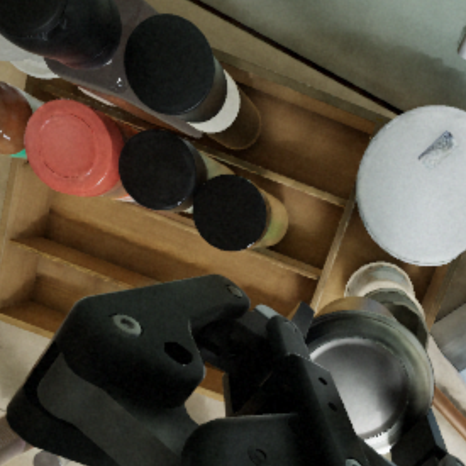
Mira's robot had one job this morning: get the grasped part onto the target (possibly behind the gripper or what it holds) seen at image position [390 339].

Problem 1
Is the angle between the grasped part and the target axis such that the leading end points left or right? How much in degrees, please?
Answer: 0°
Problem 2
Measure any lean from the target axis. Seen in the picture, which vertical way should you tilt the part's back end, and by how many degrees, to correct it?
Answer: Up, 5°
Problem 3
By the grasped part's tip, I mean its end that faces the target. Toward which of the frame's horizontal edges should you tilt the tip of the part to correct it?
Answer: Toward the bottom edge
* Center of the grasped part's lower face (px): (353, 340)
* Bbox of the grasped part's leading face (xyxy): [307, 295, 399, 382]
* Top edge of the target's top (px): (391, 300)
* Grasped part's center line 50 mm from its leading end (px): (351, 380)
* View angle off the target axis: 15°
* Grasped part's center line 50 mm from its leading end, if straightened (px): (351, 371)
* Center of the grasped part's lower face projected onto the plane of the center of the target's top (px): (353, 336)
